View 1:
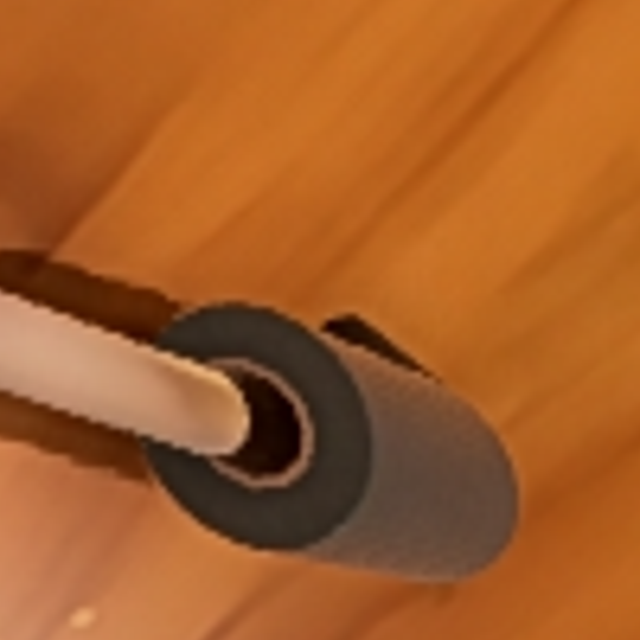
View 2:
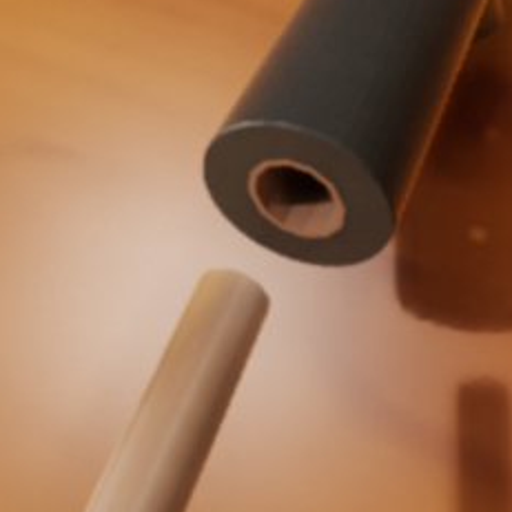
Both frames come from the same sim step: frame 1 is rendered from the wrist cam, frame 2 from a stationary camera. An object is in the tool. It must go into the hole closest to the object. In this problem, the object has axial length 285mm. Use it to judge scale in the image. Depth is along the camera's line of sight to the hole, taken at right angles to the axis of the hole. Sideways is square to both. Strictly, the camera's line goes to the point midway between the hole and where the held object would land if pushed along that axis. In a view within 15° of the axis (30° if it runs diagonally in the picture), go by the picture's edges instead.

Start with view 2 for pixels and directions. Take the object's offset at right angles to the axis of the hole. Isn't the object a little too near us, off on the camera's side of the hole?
Yes
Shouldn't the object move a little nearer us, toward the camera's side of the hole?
No
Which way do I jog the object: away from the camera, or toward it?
away
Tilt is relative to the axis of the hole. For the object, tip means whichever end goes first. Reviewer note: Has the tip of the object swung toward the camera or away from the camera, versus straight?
The tip has swung 3° toward the camera.
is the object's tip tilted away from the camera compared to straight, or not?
no
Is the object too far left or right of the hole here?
left
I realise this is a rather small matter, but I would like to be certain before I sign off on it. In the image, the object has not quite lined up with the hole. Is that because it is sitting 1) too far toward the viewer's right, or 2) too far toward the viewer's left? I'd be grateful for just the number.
2
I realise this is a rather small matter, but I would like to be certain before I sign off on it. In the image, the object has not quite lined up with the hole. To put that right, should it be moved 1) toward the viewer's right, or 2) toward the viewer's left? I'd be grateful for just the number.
1
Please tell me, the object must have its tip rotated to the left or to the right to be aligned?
To the right.
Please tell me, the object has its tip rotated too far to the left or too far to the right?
Too far to the left.
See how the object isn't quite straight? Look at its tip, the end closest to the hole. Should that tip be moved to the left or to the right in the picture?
Right
